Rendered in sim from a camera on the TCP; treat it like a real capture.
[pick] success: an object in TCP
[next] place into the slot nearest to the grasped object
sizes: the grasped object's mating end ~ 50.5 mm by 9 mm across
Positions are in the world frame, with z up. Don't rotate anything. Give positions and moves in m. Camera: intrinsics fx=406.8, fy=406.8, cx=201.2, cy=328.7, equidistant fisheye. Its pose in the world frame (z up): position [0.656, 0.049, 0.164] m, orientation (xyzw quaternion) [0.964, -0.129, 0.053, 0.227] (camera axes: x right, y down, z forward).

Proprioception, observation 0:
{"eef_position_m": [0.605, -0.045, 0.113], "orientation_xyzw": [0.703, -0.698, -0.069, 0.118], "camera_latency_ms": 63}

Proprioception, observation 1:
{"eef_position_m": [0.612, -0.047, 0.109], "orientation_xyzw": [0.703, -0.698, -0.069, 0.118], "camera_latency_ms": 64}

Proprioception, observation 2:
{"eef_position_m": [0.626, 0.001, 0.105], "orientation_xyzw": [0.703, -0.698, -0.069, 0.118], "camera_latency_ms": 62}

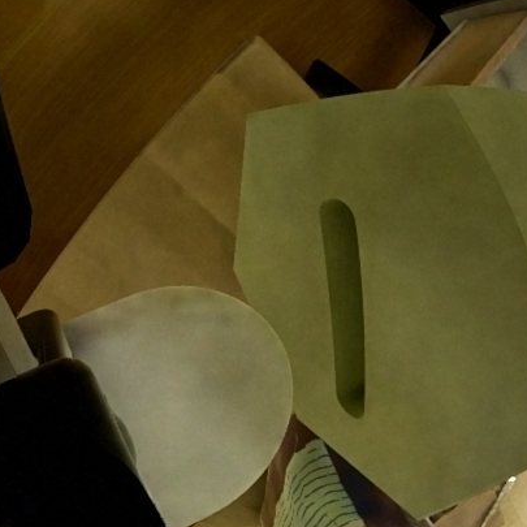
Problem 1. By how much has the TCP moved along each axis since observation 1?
[0.014, 0.048, -0.004]
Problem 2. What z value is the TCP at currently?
0.105
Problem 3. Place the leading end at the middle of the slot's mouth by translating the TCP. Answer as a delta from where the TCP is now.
[0.015, 0.005, -0.002]
